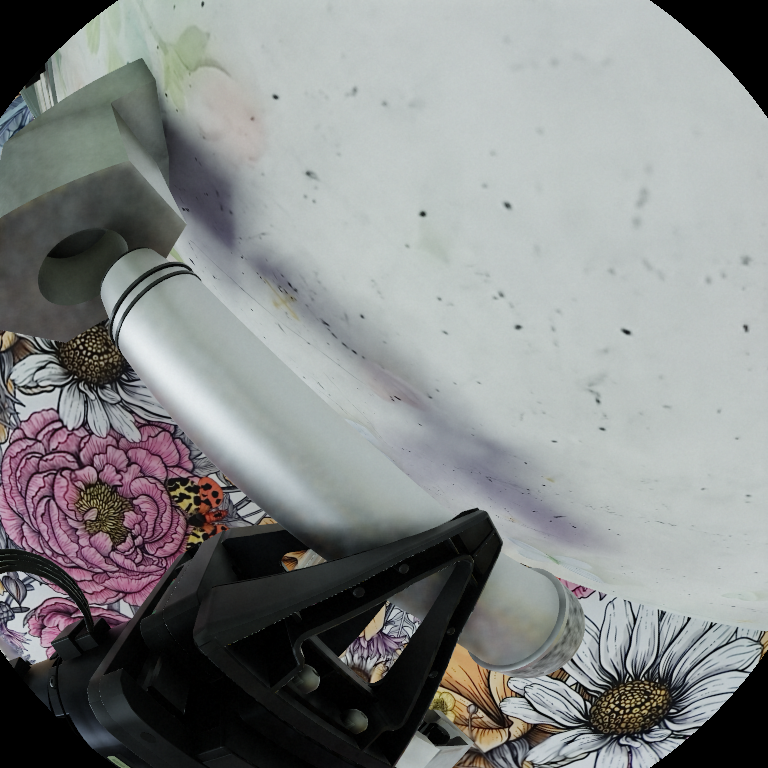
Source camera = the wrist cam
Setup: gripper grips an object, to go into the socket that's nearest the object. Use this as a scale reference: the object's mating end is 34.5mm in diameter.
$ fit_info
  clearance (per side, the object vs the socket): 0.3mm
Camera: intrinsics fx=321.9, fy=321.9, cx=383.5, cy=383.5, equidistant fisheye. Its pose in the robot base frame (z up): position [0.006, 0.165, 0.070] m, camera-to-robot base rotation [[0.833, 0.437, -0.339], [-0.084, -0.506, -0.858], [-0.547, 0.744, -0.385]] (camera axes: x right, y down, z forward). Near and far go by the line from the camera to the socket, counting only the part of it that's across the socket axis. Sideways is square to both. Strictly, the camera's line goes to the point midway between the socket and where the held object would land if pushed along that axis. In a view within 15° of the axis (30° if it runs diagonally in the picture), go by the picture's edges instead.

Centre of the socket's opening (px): [83, 269]
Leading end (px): [129, 276]
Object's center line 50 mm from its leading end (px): [217, 380]
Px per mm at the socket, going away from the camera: 1.9
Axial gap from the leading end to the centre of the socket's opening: 10.6 mm
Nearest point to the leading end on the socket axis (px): [90, 292]
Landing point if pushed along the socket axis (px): [121, 255]
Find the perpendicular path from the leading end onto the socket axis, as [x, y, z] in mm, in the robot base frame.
[-0.8, 6.1, 13.4]
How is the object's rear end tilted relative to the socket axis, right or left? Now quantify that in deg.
Right, 12°
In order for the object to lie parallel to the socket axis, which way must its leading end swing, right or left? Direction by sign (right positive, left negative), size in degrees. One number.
+12
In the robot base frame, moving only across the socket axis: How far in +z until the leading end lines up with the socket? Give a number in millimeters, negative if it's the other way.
+13.4
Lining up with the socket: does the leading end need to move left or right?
Left
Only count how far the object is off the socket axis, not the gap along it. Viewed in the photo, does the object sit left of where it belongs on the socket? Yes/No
No
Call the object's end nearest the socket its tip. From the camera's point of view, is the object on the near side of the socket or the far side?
The far side.
